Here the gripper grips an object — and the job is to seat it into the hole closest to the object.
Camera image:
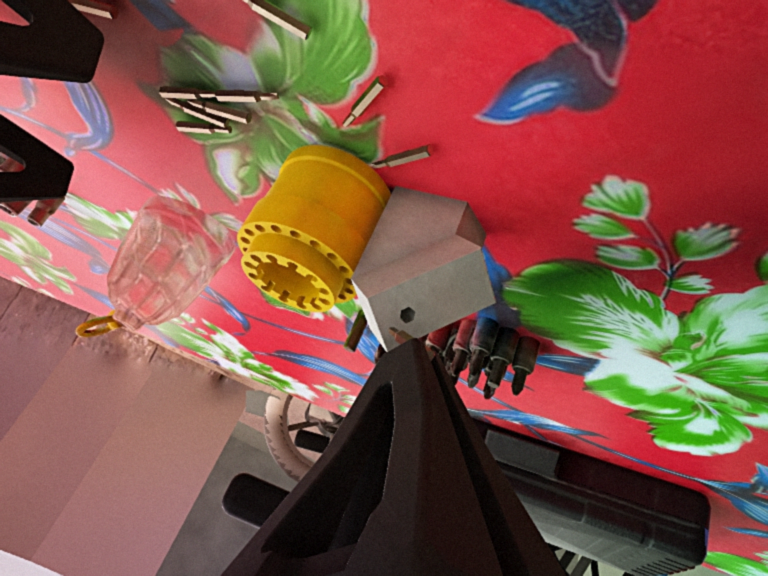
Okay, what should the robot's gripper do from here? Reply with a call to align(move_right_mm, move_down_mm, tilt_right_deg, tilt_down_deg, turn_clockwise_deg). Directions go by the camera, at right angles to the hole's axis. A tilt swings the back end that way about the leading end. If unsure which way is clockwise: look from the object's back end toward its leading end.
align(7.6, -2.1, -6, 4, 0)
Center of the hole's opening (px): [407, 315]
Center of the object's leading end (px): [389, 328]
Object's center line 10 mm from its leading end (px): [402, 338]
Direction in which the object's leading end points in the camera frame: [-0.39, -0.21, 0.90]
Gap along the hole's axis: 4.7 mm
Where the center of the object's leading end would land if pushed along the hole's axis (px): [385, 323]
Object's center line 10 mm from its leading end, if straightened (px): [399, 341]
